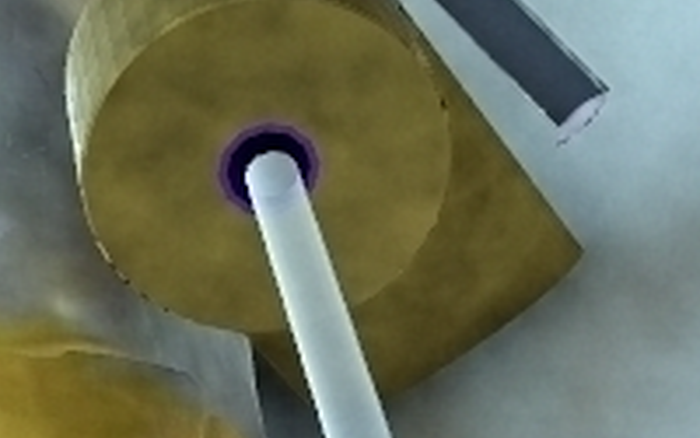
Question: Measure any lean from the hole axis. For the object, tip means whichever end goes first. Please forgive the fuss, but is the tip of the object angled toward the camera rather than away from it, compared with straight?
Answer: Yes

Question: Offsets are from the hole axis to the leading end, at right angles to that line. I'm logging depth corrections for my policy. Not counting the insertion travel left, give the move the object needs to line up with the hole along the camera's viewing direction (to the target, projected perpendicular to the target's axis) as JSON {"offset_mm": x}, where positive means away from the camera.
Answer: {"offset_mm": 3.6}

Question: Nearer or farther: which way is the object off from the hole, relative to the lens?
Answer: Nearer
